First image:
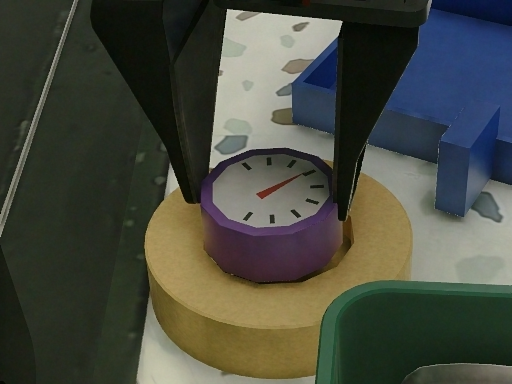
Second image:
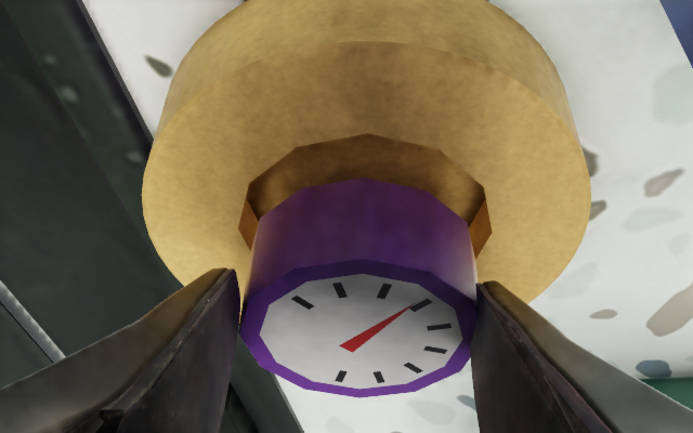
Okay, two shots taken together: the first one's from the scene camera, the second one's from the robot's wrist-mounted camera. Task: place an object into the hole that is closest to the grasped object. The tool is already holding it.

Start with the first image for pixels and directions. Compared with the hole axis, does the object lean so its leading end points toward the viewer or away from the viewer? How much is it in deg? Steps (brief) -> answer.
If it were straight, the object would be seen about 50° from end-on
It's seen about 49° from end-on
Its rear end leans 50 - 49 = 1° toward the viewer, so its leading end points away from the viewer
Answer: Away, 1°
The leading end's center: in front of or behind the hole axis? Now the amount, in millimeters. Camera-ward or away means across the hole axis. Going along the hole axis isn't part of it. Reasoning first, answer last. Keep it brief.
The first image: leading end at (273, 235), hole at (278, 232)
The second image: leading end at (362, 257), hole at (364, 230)
Let g be the gap along the axis, d the offset away from the first image's camera, and s the offset to the right in the first image
s ≈ -1.7 mm
In the first image it looks -0.8 mm out along the axis: 0.77 g + 0.64 d = -0.8
In the second image it looks 5.6 mm out along the axis: 0.74 g - 0.65 d - 0.16 s = 5.6
Solving: g = 3.0 mm, d = -4.8 mm
Answer: In front, 4.8 mm
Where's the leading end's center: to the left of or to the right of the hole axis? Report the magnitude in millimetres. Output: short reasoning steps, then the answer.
Leading end at (273, 235), hole at (278, 232)
Gap along the axis ≈ 2.9 mm
Pushed straight in, it lands at (273, 242)
Its miss has a component of 5.0 px to the left
Scale that way ≈ 2.92 px/mm
Offset = 5.0 / 2.92 = 1.7 mm
Answer: Left, 1.7 mm
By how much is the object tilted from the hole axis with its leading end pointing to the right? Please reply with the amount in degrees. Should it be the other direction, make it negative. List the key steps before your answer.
Leading end at (273, 235)
20 mm back along its center line: (270, 189)
If it were straight, that would be at (271, 188)
The difference has a component of 0.7 px to the left
At about 3.05 px/mm, that's 0.7 / 3.05 = 0.2 mm
Its rear end leans asin(0.2 / 20) = 1° that way, so its leading end points to the right
Answer: 1
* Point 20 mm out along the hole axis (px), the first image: (276, 186)
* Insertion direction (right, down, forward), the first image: [0.04, 0.79, 0.61]
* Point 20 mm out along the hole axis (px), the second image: (364, 308)
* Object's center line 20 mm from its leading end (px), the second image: (360, 336)
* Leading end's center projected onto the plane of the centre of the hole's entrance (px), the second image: (362, 246)
